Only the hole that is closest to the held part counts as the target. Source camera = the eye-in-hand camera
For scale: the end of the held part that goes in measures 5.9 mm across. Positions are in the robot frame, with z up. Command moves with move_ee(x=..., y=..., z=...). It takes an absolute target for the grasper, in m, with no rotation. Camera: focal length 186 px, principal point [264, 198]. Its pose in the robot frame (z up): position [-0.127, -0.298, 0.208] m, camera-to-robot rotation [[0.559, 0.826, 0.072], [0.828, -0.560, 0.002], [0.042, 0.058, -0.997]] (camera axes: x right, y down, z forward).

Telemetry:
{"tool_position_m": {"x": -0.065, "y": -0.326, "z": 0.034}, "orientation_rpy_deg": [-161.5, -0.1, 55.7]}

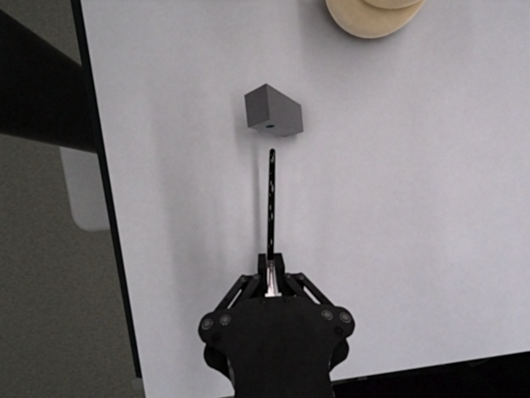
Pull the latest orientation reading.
[-161.5, -0.1, 55.7]
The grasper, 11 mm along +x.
move_ee(x=-0.054, y=-0.326, z=0.034)
